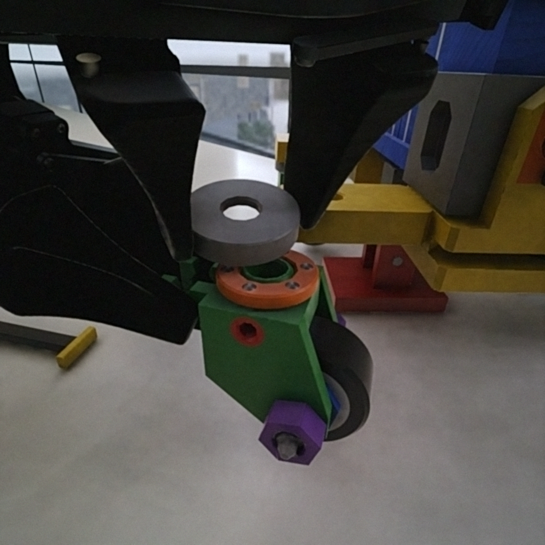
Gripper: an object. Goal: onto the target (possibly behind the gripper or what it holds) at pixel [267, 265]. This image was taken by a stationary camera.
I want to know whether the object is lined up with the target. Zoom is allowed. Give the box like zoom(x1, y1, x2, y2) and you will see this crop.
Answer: zoom(50, 60, 330, 340)
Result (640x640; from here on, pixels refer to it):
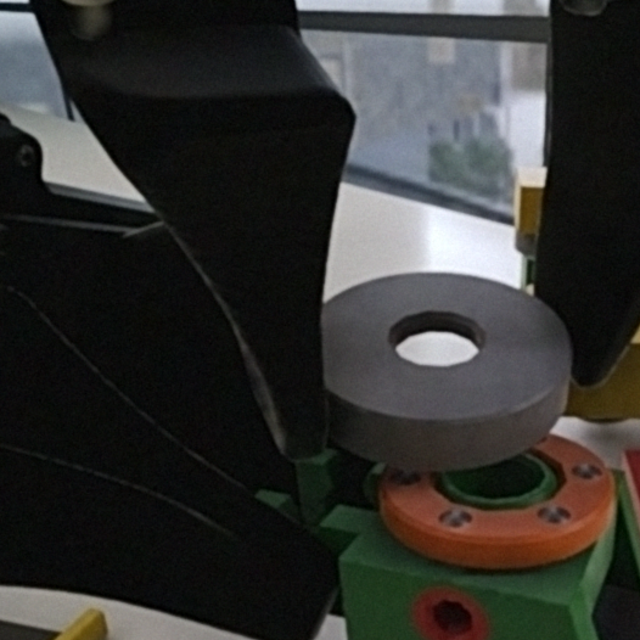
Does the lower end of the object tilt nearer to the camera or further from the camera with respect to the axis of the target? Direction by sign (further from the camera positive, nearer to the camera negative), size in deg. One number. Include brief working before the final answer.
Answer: If it were straight, the object would be seen about 67° from end-on
It's seen about 54° from end-on
Its tail end leans 67 - 54 = 13° nearer to the camera, so its lower end points further from the camera
Answer: +13
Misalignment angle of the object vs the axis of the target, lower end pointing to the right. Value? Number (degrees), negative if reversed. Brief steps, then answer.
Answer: Lower end at x=437, y=386
10 mm back along its center line: x=437, y=339
If it were straight, that would be at x=435, y=333
The difference has a component of 1.4 px to the right
At about 5.78 px/mm, that's 1.4 / 5.78 = 0.2 mm
Its tail end leans asin(0.2 / 10) = 1° that way, so its lower end points to the left
Answer: -1
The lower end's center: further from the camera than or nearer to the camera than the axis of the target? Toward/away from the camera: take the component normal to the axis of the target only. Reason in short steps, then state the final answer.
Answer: Lower end at x=437, y=386, target at x=497, y=469
Gap along the axis ≈ 8.7 mm
Pushed straight on, it lands at x=438, y=429
Its miss has a component of 40.1 px further from the camera
Scale that way ≈ 2.56 px/mm
Offset = 40.1 / 2.56 = 15.7 mm
Answer: further
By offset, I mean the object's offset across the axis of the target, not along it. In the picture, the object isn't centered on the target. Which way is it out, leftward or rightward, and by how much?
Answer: Leftward, 10.4 mm
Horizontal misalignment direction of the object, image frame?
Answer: left
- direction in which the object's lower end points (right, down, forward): [-0.06, 0.73, 0.68]
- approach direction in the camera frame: [-0.02, 0.87, 0.49]
